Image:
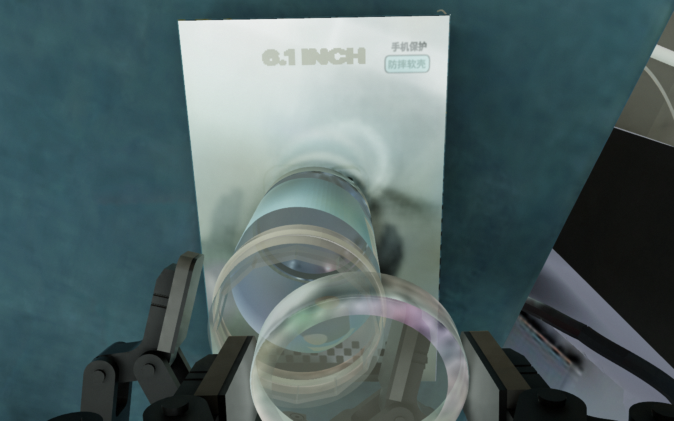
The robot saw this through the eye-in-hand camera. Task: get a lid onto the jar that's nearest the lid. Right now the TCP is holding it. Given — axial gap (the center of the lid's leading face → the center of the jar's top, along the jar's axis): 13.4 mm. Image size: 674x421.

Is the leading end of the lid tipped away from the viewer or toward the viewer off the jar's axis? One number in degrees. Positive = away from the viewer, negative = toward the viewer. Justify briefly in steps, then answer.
If it were straight, the lid would be seen about 33° from end-on
It's seen about 39° from end-on
Its rear end leans 39 - 33 = 6° away from the viewer, so its leading end points toward the viewer
=> -6

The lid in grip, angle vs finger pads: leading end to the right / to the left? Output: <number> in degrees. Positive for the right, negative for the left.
0
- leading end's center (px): (358,361)
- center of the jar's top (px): (295,331)
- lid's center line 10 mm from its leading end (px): (359,386)
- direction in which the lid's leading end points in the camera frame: [0.00, -0.39, 0.92]
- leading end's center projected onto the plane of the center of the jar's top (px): (357,335)
